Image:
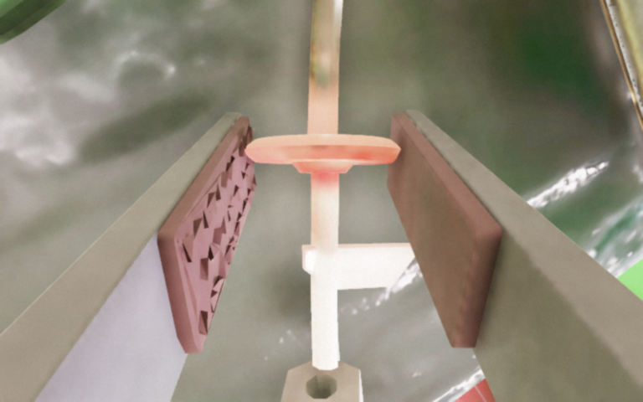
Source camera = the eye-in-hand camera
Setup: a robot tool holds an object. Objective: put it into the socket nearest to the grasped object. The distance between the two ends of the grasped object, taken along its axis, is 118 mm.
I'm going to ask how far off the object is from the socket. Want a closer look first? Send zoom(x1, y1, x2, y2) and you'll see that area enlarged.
zoom(200, 202, 400, 402)
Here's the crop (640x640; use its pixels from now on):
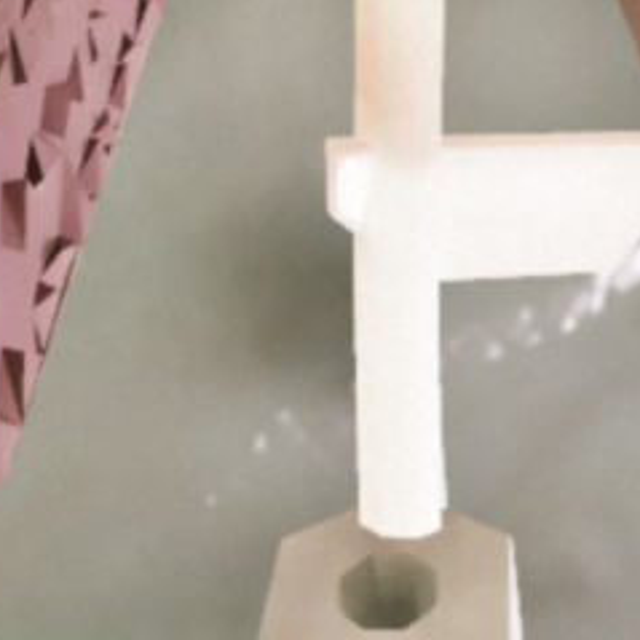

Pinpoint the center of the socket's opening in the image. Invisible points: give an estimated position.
(387, 590)

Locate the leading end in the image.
(399, 520)

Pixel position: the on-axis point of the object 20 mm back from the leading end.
(401, 272)

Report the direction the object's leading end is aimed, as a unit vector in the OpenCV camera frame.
[-0.01, 1.00, 0.06]

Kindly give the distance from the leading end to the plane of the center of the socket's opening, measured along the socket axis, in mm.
7 mm

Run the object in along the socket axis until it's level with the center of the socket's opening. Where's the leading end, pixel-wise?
(408, 587)

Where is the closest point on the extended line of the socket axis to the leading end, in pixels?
(377, 522)

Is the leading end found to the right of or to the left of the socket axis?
Right

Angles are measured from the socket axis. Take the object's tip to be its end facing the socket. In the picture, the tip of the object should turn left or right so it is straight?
right

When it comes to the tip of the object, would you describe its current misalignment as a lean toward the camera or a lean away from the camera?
Toward

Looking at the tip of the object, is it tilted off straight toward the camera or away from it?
Toward
